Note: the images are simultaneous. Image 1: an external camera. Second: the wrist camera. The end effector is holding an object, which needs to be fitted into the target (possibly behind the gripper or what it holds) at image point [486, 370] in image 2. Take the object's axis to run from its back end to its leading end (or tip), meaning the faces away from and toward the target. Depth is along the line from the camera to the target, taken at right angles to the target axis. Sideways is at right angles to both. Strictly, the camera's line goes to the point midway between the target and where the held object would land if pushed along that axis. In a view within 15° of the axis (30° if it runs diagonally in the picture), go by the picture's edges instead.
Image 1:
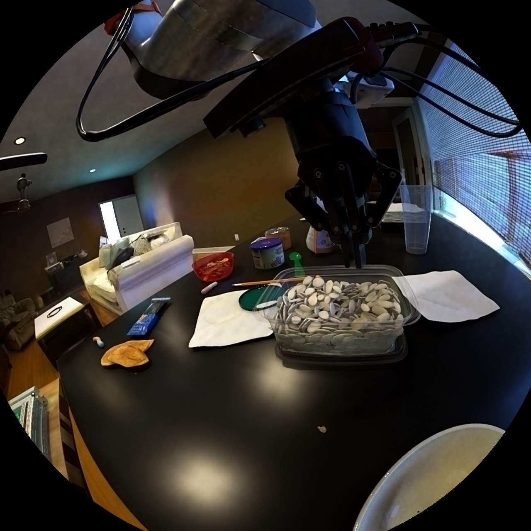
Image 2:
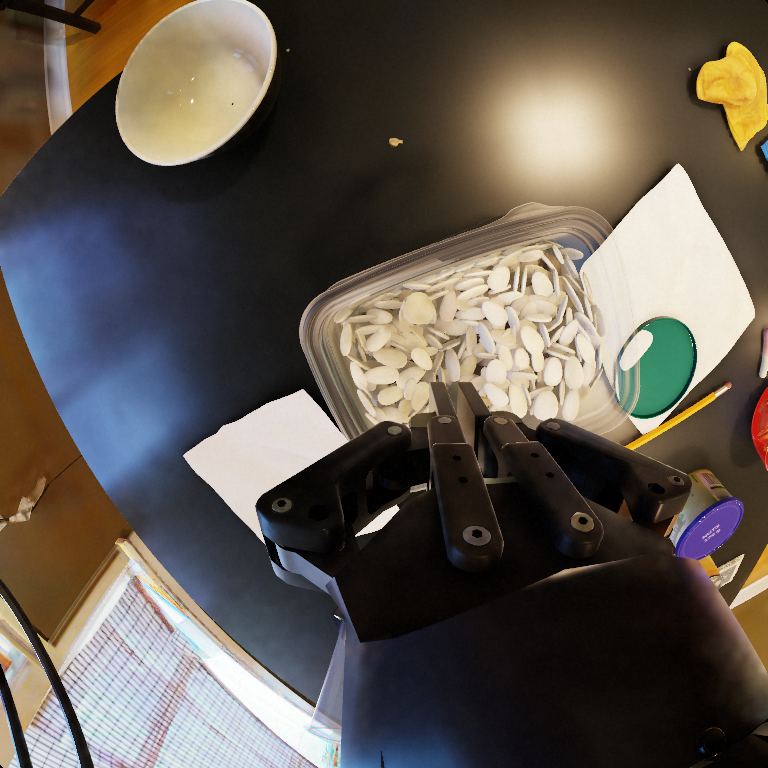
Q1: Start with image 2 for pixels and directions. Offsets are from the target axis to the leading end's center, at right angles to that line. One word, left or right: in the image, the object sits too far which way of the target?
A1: left
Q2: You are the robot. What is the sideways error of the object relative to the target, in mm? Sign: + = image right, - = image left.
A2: -20.3 mm
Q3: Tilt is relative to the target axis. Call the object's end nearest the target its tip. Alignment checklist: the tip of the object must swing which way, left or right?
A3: right
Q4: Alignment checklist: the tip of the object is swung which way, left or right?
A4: left
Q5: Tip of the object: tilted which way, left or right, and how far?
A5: 11.3° to the left
